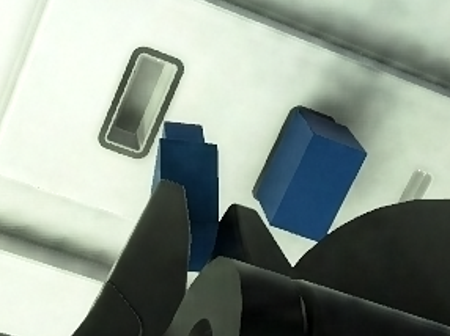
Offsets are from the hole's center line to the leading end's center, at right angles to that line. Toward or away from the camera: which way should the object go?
Toward the camera

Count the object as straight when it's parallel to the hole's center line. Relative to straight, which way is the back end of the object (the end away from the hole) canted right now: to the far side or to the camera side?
Far side

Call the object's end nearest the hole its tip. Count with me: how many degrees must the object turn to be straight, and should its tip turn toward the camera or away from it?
6 degrees, away from the camera.

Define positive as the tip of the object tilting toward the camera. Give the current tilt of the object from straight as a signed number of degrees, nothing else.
6

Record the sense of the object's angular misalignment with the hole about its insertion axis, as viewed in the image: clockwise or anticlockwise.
anticlockwise

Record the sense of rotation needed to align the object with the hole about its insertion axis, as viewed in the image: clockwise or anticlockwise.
clockwise

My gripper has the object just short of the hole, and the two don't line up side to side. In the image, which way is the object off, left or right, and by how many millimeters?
Right, 2.9 mm
